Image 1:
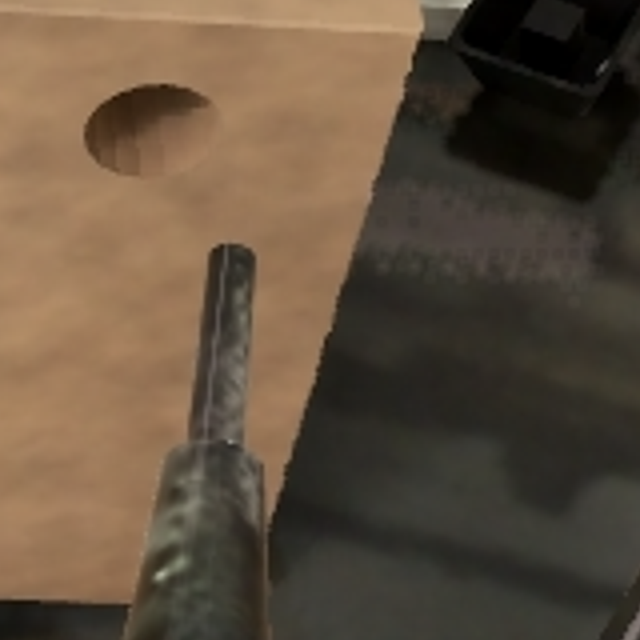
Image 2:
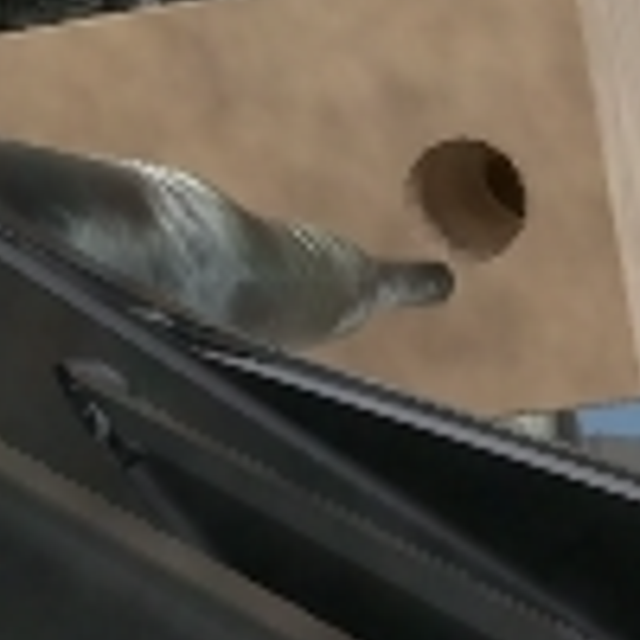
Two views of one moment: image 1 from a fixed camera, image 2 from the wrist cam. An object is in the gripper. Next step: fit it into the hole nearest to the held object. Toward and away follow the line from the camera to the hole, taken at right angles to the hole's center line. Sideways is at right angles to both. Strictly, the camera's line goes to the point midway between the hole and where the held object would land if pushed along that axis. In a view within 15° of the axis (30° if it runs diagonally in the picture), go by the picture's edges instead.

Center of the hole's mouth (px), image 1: (153, 131)
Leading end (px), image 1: (232, 257)
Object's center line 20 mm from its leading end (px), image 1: (215, 441)
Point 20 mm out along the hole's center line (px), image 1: (174, 298)
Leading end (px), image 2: (433, 282)
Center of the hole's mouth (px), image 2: (464, 201)
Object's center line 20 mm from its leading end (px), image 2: (343, 286)
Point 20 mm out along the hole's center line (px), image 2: (410, 228)
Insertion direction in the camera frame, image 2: [0.30, -0.05, 0.95]
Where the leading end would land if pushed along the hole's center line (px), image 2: (470, 259)
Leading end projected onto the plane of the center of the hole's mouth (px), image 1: (216, 137)
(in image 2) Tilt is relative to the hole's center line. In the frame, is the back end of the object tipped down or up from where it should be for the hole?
up
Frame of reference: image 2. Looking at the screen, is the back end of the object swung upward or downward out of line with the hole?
upward
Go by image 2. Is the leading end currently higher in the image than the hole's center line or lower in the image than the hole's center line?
Lower
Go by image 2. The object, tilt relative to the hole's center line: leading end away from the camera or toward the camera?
Toward
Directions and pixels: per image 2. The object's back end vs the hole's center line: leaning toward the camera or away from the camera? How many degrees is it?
2.5° away
